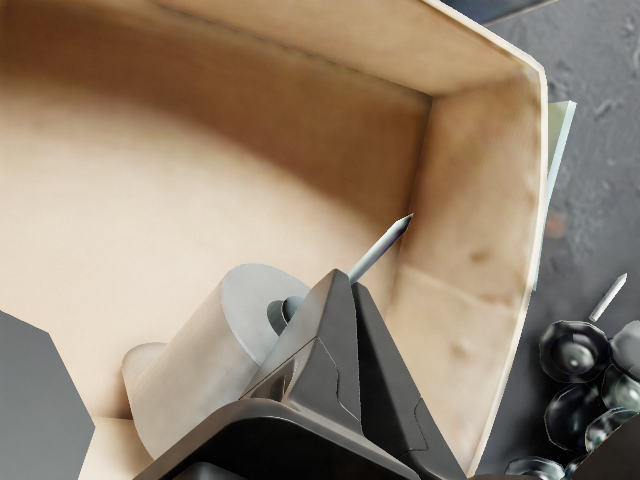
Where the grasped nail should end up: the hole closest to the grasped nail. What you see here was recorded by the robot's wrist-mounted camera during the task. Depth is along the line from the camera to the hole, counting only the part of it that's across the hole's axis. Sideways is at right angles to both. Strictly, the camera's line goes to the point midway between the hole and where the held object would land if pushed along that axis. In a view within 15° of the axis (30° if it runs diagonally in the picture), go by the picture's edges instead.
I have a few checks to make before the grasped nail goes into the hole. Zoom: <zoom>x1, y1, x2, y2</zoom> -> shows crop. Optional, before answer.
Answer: <zoom>220, 200, 470, 450</zoom>
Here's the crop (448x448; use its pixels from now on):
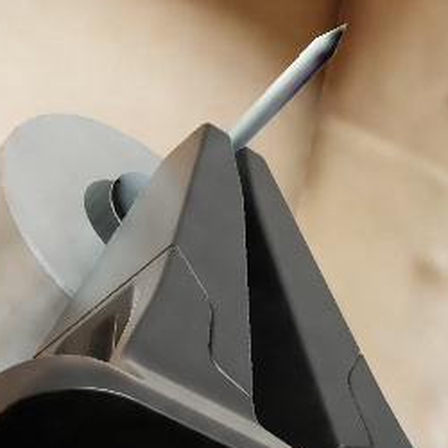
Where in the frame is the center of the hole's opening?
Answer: (133, 225)
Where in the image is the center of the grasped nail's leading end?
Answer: (152, 223)
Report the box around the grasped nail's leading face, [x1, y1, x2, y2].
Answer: [106, 179, 197, 267]
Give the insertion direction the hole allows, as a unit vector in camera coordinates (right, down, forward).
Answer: [-0.61, 0.68, 0.41]
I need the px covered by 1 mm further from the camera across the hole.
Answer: 3.6
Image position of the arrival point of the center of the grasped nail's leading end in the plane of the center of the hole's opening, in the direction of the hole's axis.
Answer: (141, 234)
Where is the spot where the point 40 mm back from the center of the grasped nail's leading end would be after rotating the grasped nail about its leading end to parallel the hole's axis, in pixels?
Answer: (340, 27)
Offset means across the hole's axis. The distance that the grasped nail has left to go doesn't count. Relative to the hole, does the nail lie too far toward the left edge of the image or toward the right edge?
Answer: It lies too far toward the right edge.
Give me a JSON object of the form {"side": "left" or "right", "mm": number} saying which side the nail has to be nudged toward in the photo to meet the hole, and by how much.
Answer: {"side": "left", "mm": 1.7}
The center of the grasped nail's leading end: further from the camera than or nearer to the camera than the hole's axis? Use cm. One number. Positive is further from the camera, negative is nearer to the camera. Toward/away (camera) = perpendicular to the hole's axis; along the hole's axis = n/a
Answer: -0.02
